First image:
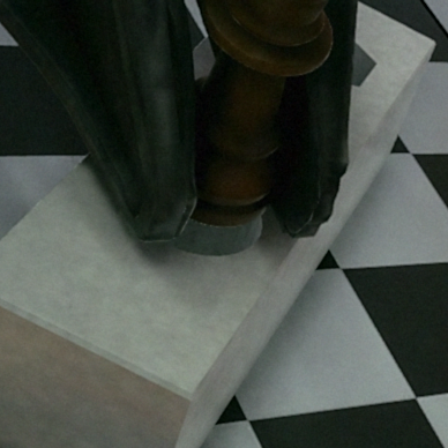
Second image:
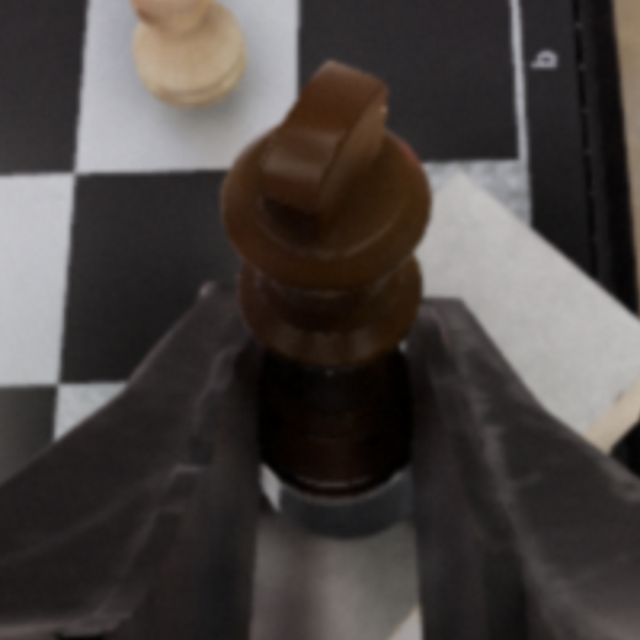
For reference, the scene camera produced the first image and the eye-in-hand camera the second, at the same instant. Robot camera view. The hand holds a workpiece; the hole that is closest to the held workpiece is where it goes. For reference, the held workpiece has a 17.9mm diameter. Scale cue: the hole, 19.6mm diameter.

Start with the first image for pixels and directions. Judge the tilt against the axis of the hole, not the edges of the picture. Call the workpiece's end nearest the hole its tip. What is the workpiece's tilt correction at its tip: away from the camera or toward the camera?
The tip needs 9° toward the camera.

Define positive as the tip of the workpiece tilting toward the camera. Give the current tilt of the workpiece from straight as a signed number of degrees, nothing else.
-9

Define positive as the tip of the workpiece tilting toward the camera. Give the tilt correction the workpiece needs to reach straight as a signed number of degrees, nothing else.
9

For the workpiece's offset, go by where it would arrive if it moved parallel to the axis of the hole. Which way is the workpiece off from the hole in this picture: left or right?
right

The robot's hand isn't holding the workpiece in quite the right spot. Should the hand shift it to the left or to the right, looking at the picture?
It should shift it to the left.

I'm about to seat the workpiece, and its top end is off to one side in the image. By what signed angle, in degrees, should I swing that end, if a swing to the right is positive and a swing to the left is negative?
-2°

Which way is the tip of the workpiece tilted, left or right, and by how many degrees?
Left, 2 degrees
